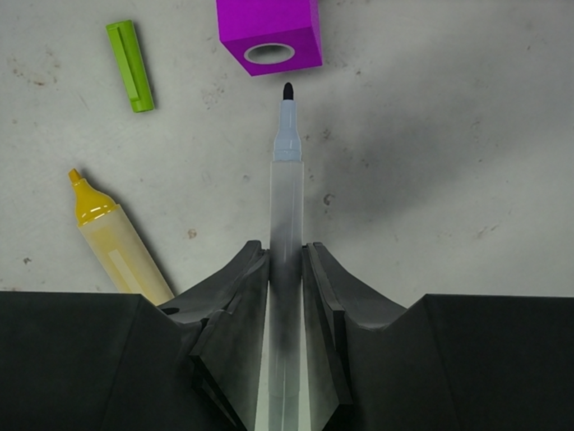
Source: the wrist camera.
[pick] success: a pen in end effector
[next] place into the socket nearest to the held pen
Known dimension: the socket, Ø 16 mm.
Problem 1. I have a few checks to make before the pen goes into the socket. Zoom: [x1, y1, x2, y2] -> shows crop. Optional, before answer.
[170, 0, 390, 220]
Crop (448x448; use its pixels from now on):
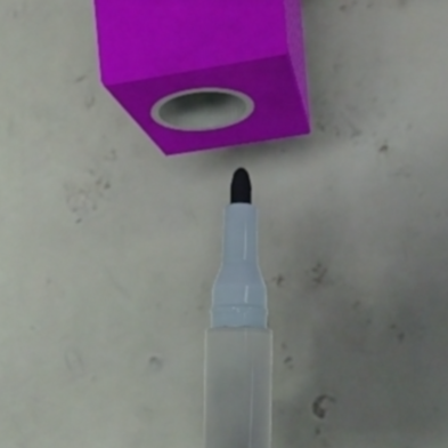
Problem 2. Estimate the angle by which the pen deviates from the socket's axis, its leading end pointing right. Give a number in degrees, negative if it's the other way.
6
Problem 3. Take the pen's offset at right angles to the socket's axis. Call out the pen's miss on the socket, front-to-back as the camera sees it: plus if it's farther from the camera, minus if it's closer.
+8 mm
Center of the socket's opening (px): (202, 110)
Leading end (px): (241, 167)
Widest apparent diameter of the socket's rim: 88 px
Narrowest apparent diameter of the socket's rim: 35 px
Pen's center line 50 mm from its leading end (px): (237, 427)
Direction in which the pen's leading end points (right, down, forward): [0.02, -1.00, -0.03]
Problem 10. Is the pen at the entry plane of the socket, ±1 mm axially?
No
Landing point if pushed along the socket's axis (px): (237, 124)
